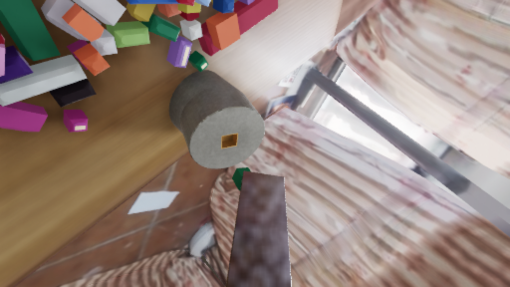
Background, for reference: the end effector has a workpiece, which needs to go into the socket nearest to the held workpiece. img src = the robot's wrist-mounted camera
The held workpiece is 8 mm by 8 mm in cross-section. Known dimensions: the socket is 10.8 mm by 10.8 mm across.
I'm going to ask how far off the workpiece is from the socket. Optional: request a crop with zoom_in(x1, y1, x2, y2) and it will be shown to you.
zoom_in(170, 100, 270, 200)
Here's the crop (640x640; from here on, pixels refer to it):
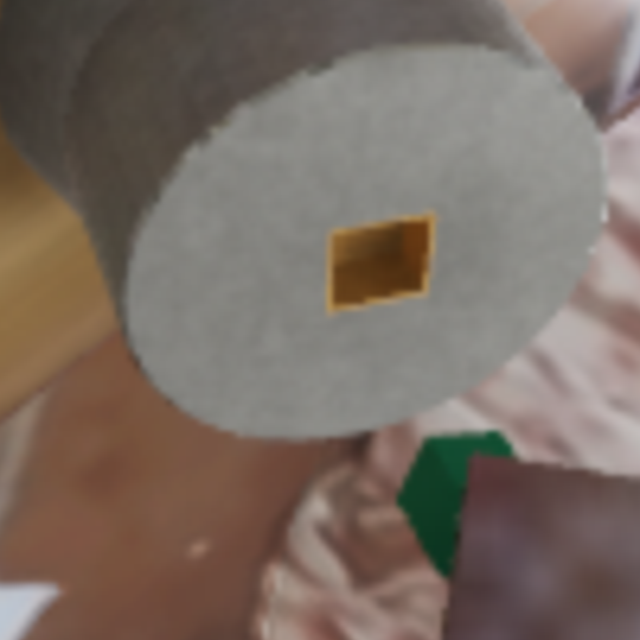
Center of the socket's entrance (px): [380, 263]
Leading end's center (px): [448, 465]
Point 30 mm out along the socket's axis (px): [490, 465]
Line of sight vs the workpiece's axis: 54°
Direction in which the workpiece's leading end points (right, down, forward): [-0.47, -0.61, 0.64]
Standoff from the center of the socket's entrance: 3.2 cm
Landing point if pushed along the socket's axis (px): [331, 240]
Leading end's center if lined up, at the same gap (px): [500, 483]
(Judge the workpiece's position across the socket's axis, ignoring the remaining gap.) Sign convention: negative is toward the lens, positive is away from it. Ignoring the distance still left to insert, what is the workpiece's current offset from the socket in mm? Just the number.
-6
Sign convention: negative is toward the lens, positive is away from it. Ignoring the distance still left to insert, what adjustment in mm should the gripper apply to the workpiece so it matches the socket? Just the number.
6
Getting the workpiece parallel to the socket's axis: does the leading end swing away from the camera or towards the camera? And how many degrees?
Unclear from this view: somewhere between 14° towards and 15° away. A closer look or another angle would help.
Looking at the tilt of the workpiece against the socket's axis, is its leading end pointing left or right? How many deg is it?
Unclear from this view: probably between 28° left and 0°. A closer look or another angle would help.
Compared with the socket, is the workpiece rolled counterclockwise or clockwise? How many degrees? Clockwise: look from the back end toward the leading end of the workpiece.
Hard to tell from this view: probably between 40° clockwise and 11° clockwise. I'd look again from closer, or from another side.
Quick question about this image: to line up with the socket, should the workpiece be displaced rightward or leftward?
It should be displaced rightward.
